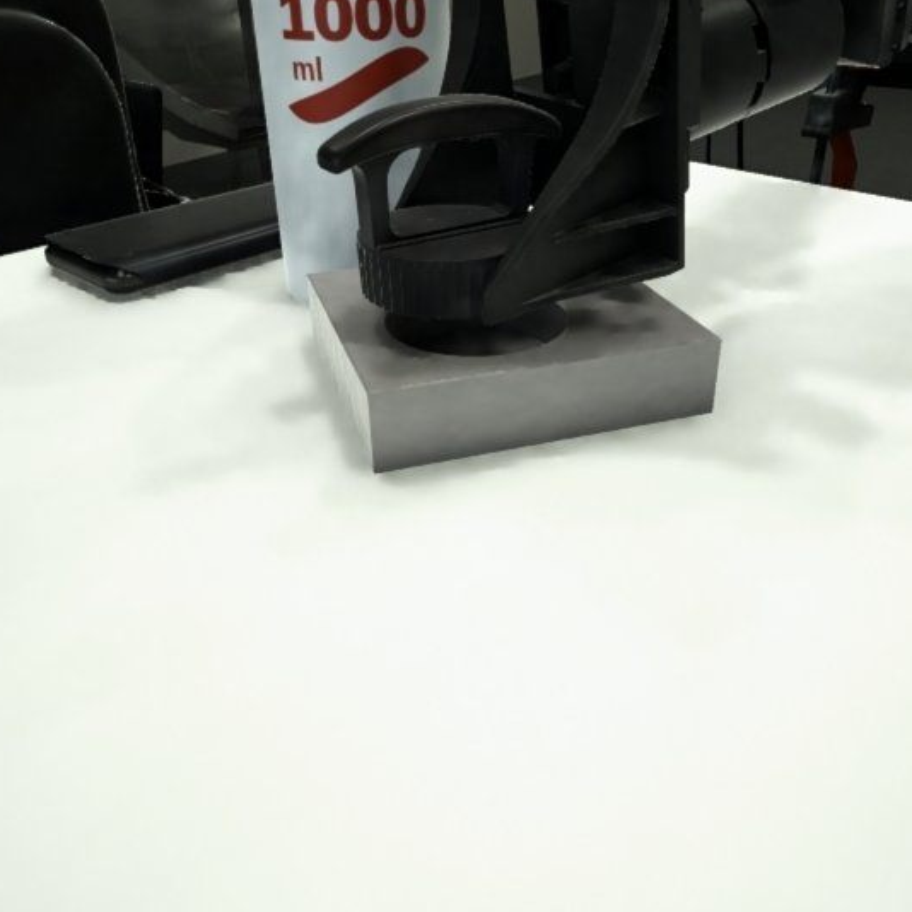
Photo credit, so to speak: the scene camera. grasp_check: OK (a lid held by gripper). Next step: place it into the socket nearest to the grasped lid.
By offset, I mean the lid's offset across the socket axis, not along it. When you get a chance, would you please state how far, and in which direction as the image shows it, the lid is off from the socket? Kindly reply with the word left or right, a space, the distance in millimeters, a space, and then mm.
left 10 mm

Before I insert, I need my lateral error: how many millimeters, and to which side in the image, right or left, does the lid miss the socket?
10 mm, left

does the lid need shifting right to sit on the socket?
yes
